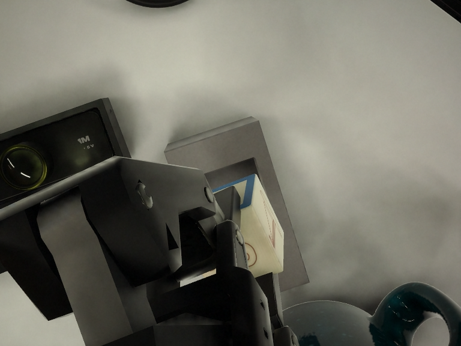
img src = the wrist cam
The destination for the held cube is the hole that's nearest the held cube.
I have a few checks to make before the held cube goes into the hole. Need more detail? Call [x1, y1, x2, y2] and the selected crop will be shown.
[150, 120, 320, 290]
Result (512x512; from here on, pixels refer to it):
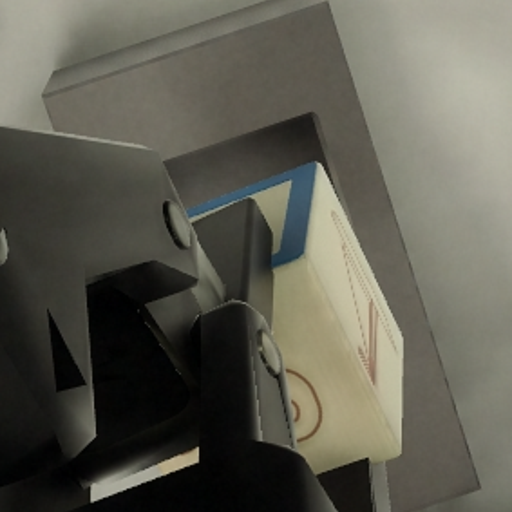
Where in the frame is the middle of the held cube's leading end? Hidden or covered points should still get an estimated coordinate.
(265, 285)
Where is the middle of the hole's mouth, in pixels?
(250, 239)
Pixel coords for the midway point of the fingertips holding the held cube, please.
(249, 351)
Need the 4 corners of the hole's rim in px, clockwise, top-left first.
(120, 175), (316, 109), (377, 301), (186, 365)
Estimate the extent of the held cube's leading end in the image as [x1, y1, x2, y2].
[125, 157, 404, 403]
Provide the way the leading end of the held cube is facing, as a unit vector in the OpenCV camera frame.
[0.10, -0.39, 0.92]
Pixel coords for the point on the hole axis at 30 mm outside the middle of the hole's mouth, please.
(265, 287)
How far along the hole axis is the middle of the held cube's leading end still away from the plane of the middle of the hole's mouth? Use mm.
Unclear from nearly end-on: about 20 to 45 mm. A side view would help.
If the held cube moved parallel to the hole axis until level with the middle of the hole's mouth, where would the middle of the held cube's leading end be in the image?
(252, 242)
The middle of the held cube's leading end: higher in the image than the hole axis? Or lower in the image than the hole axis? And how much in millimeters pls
Lower, 1 mm
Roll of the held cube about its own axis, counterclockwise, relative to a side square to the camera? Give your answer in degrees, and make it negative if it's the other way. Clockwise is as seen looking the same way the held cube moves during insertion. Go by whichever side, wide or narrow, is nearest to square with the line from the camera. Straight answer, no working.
34
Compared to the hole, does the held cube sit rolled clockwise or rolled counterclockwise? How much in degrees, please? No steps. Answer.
Counterclockwise, 6°
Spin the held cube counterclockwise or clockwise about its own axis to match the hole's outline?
Clockwise
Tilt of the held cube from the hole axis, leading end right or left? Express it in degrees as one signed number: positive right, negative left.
9
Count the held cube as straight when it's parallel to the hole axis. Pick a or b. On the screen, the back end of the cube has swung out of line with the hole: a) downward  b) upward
a
